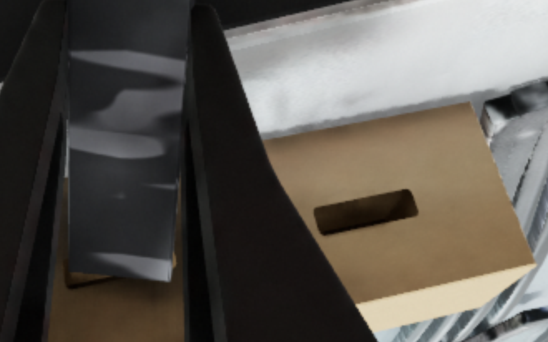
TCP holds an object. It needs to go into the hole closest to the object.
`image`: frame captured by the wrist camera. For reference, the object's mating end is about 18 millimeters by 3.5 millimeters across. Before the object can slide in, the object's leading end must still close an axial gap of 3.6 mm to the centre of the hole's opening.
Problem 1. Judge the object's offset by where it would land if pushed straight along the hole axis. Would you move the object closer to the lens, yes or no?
No

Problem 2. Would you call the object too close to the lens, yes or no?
Yes

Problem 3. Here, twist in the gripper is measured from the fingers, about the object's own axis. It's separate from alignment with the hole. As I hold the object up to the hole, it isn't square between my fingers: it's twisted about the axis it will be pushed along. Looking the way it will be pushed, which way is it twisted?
Clockwise

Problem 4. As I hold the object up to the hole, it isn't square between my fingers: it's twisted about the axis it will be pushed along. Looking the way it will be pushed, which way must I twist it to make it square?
Counterclockwise

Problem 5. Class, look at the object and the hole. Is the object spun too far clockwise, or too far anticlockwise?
clockwise

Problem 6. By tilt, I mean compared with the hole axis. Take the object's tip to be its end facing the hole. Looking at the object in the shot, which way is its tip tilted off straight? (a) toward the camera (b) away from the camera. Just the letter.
a

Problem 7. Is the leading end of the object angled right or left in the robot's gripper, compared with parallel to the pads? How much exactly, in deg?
left, 0.2°

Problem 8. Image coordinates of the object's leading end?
(120, 271)

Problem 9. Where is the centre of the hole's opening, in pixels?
(119, 263)

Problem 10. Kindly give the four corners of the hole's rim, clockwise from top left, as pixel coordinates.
(60, 259), (170, 237), (177, 267), (66, 290)

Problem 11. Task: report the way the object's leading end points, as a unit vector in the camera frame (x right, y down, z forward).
[-0.09, 0.77, 0.63]

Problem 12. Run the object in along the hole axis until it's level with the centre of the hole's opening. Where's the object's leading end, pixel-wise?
(120, 277)
